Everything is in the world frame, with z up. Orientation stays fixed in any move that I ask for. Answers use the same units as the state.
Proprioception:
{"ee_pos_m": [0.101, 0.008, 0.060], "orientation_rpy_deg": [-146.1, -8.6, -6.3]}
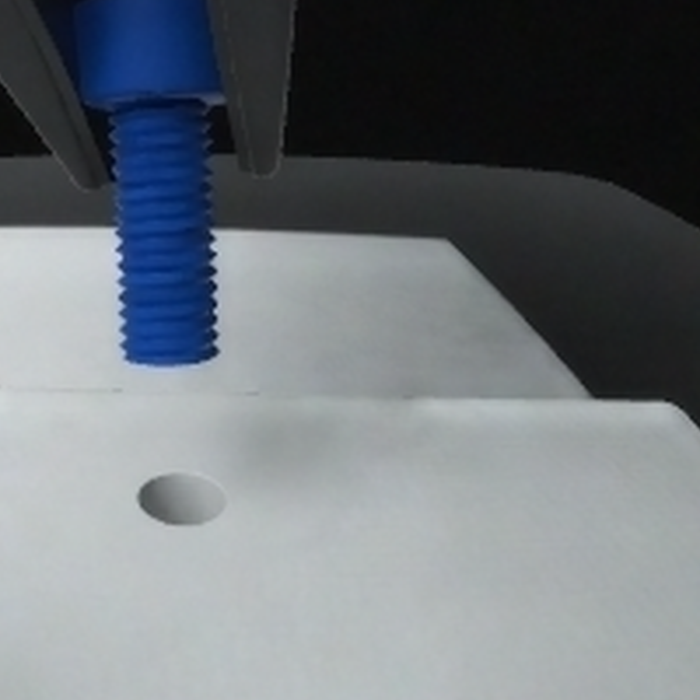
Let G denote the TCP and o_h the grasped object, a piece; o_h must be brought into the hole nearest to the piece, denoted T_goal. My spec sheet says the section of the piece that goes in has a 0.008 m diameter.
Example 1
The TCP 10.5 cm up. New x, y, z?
[0.101, 0.008, 0.165]
